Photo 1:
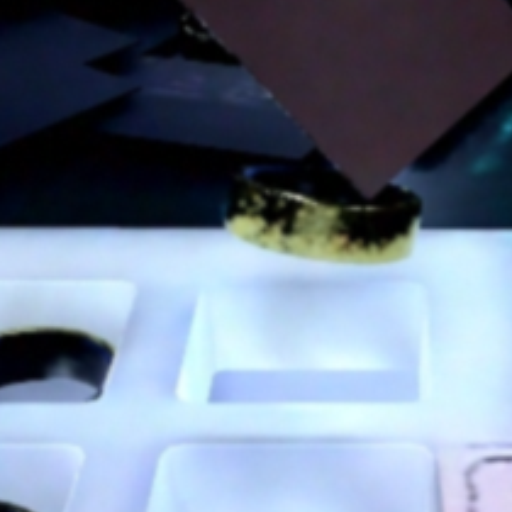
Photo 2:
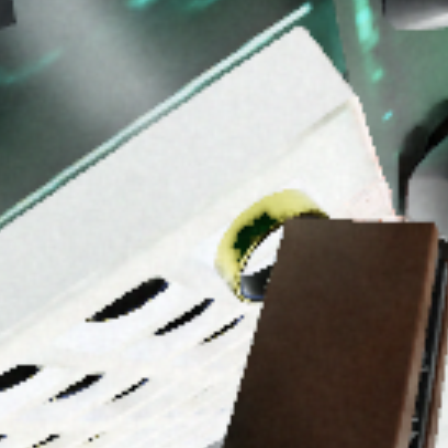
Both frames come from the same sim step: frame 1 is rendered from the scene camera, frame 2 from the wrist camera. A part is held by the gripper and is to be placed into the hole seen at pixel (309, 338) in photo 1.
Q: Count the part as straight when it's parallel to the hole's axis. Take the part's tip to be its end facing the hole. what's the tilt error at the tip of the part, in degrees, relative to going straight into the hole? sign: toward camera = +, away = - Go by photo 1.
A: +14°

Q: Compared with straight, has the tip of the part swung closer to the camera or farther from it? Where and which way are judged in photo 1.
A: closer

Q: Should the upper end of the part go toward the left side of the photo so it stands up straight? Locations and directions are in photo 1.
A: Yes

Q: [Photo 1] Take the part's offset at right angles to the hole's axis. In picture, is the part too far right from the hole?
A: Yes

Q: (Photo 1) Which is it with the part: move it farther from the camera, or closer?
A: Move it closer to the camera, 13.5 mm.

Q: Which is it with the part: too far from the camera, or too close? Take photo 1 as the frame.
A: Too far from the camera, 13.5 mm.

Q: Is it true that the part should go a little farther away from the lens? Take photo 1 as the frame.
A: No
